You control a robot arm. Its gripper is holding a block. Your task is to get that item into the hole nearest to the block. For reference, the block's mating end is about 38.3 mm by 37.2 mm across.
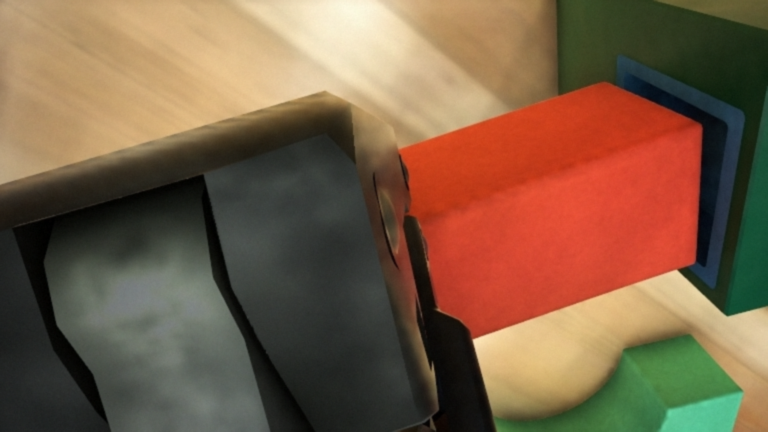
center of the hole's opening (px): (663, 165)
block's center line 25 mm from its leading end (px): (557, 196)
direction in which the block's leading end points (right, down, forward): [0.95, -0.31, 0.03]
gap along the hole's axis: 3.3 mm
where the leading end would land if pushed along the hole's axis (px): (662, 163)

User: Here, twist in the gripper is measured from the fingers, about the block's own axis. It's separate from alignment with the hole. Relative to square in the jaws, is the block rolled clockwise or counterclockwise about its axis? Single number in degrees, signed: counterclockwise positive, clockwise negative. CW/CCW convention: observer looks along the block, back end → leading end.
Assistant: +2

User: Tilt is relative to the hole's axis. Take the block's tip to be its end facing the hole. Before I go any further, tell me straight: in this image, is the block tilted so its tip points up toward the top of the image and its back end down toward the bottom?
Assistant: Yes

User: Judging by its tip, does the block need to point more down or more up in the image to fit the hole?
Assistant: down

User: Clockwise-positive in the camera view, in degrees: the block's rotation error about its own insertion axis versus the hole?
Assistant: -2°
